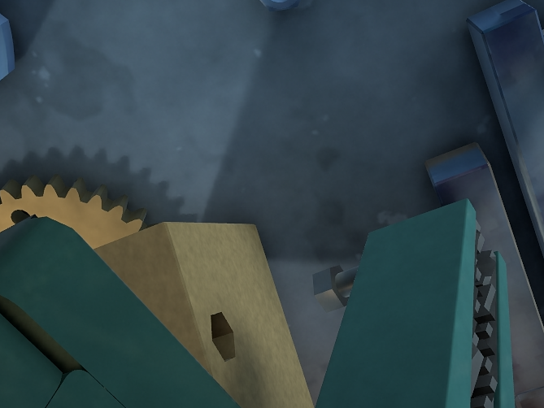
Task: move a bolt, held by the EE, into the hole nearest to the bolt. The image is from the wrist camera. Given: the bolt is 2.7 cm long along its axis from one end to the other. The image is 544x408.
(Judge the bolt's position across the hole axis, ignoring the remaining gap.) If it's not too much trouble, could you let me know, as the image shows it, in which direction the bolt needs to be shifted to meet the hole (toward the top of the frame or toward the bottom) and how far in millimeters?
Toward the bottom of the frame, 2.6 mm

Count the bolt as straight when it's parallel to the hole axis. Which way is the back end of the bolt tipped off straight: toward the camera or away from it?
The back end is tipped toward the camera.

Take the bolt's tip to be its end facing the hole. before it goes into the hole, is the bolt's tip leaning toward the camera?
no

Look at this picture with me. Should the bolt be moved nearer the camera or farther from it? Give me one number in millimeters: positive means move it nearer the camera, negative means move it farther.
+3.5 mm

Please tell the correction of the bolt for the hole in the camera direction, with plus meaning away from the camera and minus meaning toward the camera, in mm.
-3.5 mm
